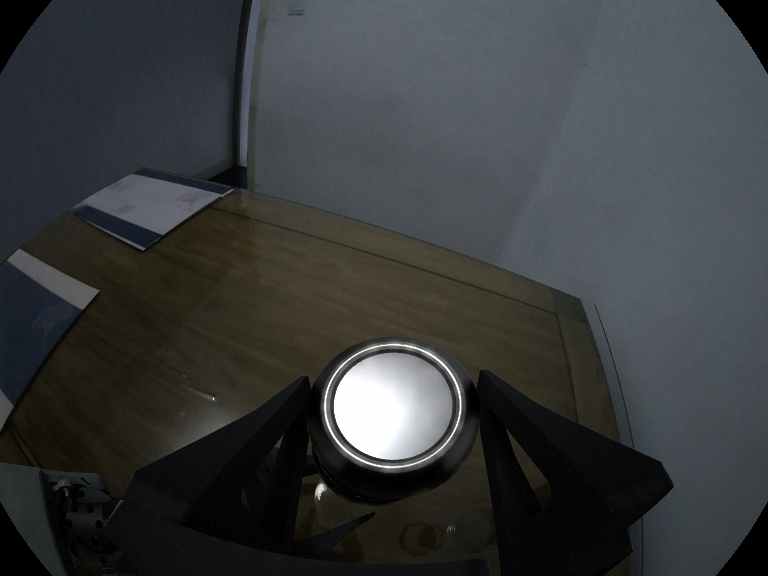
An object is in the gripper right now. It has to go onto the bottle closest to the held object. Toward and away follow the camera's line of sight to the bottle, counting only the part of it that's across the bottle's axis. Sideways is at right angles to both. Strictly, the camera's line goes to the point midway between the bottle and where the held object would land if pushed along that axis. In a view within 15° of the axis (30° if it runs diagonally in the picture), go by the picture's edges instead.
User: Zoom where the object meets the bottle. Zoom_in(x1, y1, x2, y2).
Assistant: zoom_in(260, 270, 560, 570)
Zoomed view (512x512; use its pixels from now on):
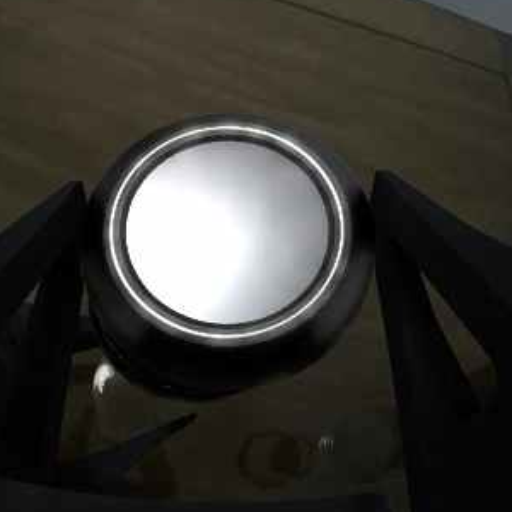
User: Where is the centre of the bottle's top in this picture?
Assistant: (199, 292)
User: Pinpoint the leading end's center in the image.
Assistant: (227, 246)
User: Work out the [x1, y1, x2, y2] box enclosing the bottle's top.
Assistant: [88, 199, 304, 397]
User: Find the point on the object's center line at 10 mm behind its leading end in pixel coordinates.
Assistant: (227, 229)
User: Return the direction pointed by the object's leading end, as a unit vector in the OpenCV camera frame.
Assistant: [0.03, 0.70, 0.71]
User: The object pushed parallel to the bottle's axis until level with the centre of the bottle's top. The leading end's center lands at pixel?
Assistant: (201, 292)
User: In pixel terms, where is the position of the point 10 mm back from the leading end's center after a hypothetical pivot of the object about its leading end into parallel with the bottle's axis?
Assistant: (238, 226)
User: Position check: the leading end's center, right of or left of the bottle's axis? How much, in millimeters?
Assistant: Right, 0.5 mm
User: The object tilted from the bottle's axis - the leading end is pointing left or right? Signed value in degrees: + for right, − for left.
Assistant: 10
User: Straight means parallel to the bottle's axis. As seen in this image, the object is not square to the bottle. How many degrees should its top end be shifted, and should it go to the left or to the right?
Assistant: 10 degrees, to the right
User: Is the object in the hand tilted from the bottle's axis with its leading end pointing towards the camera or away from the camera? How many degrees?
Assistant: Away, 10°
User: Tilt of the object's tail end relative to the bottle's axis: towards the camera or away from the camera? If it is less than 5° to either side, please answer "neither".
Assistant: Towards
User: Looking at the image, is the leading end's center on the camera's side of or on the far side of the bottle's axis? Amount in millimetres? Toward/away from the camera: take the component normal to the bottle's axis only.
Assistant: Far side, 0.3 mm
